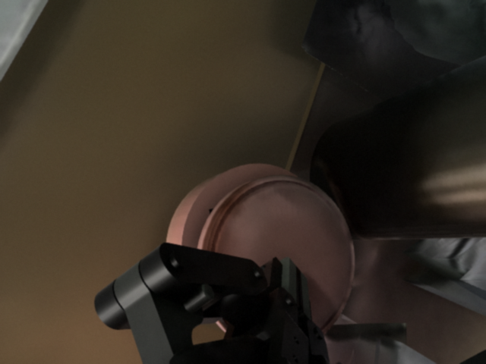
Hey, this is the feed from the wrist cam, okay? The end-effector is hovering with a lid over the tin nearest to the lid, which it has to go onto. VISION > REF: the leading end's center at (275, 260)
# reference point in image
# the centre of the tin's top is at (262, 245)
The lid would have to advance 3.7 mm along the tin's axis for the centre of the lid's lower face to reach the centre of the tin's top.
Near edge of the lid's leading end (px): (194, 257)
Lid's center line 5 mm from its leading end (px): (280, 260)
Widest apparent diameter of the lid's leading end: 171 px
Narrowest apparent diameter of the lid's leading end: 147 px
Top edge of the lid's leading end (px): (277, 177)
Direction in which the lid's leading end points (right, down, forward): [-0.41, 0.15, 0.90]
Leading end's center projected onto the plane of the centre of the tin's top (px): (272, 259)
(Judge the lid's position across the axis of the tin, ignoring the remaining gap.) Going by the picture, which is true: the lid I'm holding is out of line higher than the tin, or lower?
lower
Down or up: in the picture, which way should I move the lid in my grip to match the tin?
up
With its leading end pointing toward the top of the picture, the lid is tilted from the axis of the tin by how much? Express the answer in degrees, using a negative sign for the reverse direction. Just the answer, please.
-1
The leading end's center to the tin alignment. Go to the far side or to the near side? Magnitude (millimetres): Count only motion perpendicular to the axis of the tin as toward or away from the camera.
Near side, 6.5 mm
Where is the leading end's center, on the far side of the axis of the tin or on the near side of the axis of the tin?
Far side
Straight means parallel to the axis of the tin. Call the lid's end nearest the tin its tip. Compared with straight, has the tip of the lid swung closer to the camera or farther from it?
closer
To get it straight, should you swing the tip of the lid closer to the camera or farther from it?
farther
